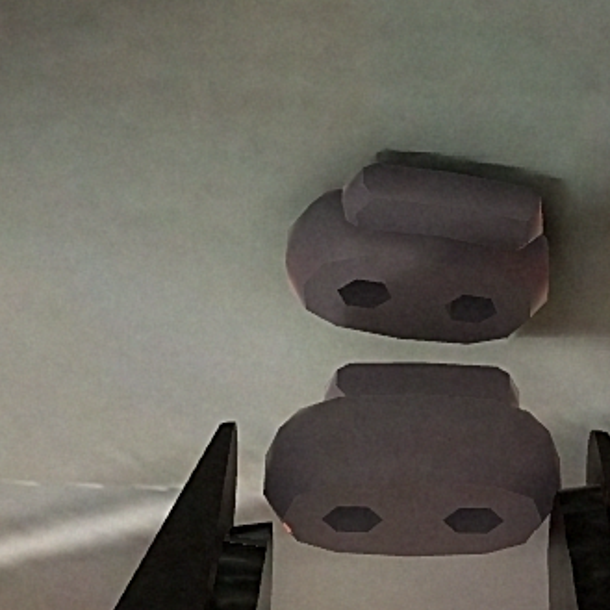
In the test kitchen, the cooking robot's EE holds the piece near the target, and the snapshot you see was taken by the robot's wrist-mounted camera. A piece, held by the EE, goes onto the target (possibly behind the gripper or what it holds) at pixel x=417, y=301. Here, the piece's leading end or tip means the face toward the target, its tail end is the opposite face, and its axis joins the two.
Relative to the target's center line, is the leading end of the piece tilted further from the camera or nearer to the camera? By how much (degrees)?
Further, 0.9°
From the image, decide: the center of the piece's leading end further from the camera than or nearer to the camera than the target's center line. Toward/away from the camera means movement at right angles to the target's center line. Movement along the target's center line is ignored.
Nearer
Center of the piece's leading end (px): (413, 434)
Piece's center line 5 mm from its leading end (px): (413, 493)
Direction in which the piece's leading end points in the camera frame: [-0.01, -0.76, 0.65]
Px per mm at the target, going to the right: 12.1
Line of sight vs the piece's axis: 60.4°
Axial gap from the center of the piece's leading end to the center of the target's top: 13.4 mm
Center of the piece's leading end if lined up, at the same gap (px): (415, 446)
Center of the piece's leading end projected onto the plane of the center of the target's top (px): (415, 287)
